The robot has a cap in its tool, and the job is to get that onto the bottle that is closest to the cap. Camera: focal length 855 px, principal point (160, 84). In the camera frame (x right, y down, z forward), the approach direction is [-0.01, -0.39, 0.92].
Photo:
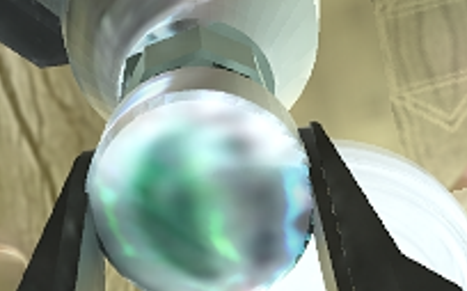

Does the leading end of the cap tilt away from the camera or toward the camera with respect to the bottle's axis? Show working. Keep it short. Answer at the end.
If it were straight, the cap would be seen about 29° from end-on
It's seen about 21° from end-on
Its back end leans 29 - 21 = 8° toward the camera, so its leading end points away from the camera
=> Away

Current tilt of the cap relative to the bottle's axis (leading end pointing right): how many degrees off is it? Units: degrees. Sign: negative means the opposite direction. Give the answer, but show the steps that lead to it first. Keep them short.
Leading end at (201, 167)
10 mm back along its center line: (201, 193)
If it were straight, that would be at (205, 202)
The difference has a component of 3.0 px left
At about 7.47 px/mm, that's 3.0 / 7.47 = 0.4 mm
Its back end leans asin(0.4 / 10) = 2° that way, so its leading end points right
=> 2

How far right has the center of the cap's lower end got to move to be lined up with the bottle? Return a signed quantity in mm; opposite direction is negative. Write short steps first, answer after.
Leading end at (201, 167), bottle at (199, 122)
Gap along the axis ≈ 16.0 mm
Pushed straight on, it lands at (196, 119)
Its miss has a component of 3.0 px left
Scale that way ≈ 6.17 px/mm
Offset = 3.0 / 6.17 = 0.5 mm
=> 0.5

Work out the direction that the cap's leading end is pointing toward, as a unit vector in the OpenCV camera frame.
[0.05, -0.26, 0.96]

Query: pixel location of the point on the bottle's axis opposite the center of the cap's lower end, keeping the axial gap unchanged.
(205, 169)
